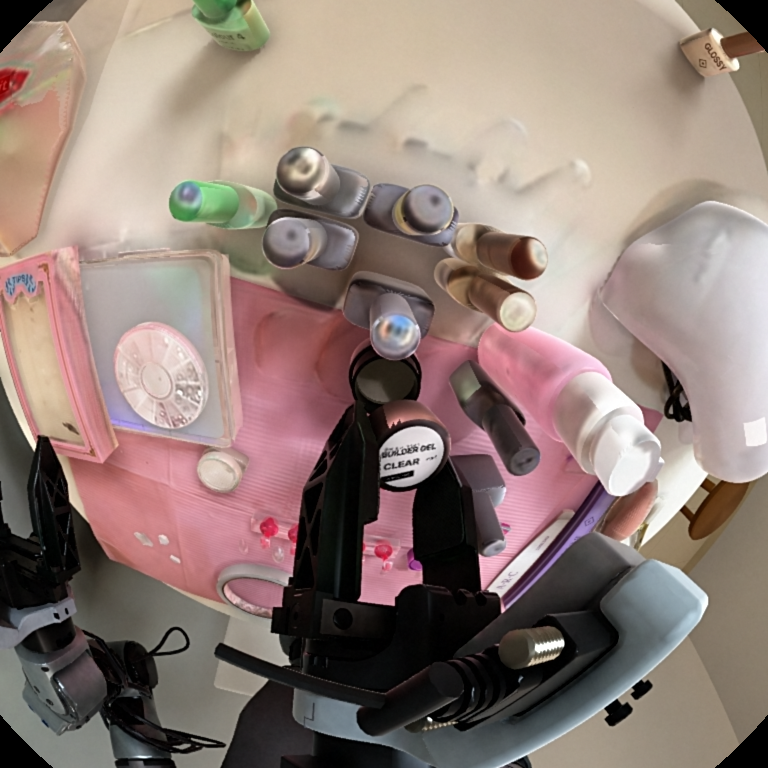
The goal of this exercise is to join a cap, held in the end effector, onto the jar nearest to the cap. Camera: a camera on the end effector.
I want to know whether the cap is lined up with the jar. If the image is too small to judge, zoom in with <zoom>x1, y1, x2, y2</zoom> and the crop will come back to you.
<zoom>290, 310, 500, 520</zoom>
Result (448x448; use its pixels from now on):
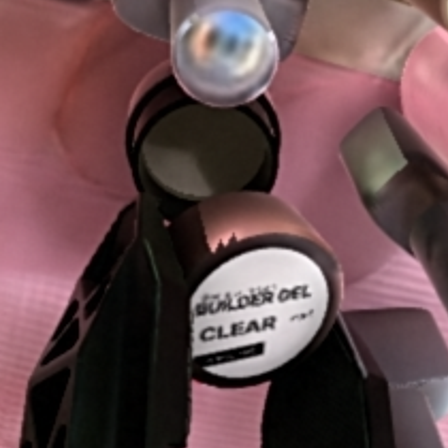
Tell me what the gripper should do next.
Tilt the cap's tail end 15° to the left, pivoting on its leading end. Shift the cap 2.4 mm to the left and 13.1 mm nearer to the camera. Then push it straight on.
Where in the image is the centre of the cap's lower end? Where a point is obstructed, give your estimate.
(229, 272)
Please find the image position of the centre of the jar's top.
(205, 166)
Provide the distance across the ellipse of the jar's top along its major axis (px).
149
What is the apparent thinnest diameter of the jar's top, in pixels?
133
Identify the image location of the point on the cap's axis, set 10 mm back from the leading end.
(247, 300)
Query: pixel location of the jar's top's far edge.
(213, 230)
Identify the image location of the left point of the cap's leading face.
(140, 297)
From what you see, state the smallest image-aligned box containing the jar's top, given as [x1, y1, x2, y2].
[130, 96, 279, 230]
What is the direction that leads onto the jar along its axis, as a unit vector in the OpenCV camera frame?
[-0.04, -0.43, 0.90]
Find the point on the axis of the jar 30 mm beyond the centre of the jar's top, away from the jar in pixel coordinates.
(212, 238)
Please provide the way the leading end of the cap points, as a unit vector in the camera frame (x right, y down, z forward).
[-0.30, -0.40, 0.87]
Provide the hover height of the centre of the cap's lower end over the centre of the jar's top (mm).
22.8
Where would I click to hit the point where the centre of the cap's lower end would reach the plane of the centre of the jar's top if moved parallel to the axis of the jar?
(222, 216)
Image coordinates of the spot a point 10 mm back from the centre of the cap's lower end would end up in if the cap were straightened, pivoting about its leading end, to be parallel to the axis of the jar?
(233, 302)
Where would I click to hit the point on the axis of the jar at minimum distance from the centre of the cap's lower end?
(210, 218)
